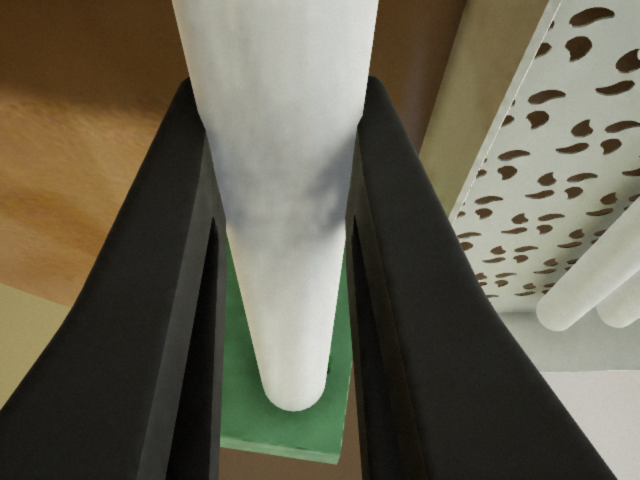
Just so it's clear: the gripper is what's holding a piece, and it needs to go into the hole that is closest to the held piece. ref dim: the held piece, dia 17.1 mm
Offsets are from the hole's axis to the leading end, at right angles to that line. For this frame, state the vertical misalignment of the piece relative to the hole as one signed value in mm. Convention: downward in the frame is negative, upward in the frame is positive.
-6.8 mm

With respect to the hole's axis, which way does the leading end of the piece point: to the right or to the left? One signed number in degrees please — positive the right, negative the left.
-1

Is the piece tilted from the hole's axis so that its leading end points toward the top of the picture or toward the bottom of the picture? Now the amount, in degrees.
down, 1°

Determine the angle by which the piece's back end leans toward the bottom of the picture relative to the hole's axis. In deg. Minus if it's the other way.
-1

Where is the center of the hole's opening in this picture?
[299, 358]

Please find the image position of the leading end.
[294, 379]

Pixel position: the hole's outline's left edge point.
[267, 357]

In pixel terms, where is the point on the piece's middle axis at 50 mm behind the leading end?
[291, 324]

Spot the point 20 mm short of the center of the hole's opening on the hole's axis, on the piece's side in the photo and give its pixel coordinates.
[298, 339]

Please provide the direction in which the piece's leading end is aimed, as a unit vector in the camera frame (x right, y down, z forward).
[-0.02, 0.41, 0.91]

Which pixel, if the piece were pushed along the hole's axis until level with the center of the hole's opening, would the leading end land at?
[294, 382]
